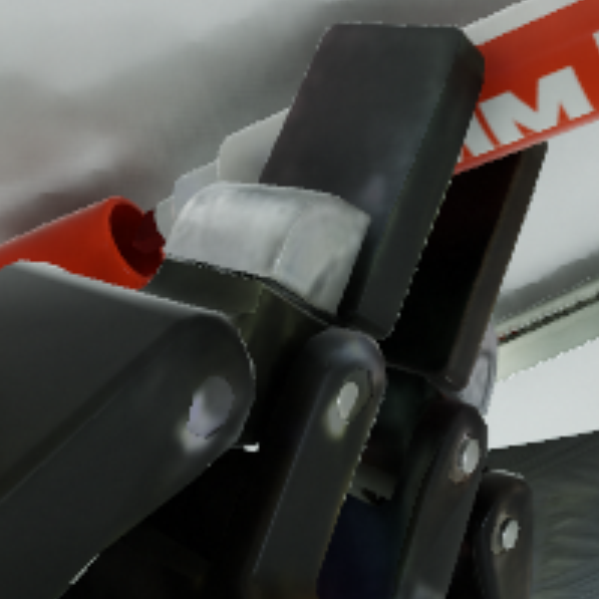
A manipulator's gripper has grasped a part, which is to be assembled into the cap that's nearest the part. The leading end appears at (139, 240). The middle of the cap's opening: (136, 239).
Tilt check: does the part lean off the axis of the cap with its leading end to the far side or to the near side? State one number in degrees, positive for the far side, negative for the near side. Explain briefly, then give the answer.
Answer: If it were straight, the part would be seen about 61° from end-on
It's seen about 55° from end-on
Its rear end leans 61 - 55 = 6° to the near side, so its leading end points to the far side
Answer: 6
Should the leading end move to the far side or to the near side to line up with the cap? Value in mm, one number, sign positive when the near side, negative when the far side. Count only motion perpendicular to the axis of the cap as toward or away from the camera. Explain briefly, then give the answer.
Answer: Leading end at (139, 240), cap at (136, 239)
Gap along the axis ≈ 0.4 mm
Pushed straight in, it lands at (137, 242)
Its miss has a component of 0.4 px to the near side
Scale that way ≈ 3.4 px/mm
Offset = 0.4 / 3.4 = 0.1 mm
Answer: -0.1
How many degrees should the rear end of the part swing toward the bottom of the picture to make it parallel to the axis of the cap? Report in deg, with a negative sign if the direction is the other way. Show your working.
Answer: Leading end at (139, 240)
50 mm back along its center line: (438, 117)
If it were straight, that would be at (434, 88)
The difference has a component of 26.6 px toward the bottom of the picture
At about 7.5 px/mm, that's 26.6 / 7.5 = 3.5 mm
Its rear end leans asin(3.5 / 50) = 4° that way, so its leading end points toward the top of the picture
Answer: -4
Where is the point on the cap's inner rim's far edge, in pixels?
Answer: (153, 230)
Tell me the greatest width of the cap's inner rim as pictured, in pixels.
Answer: 80
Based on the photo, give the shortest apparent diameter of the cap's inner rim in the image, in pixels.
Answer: 41
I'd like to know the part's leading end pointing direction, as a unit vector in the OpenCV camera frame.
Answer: [-0.87, 0.36, 0.34]
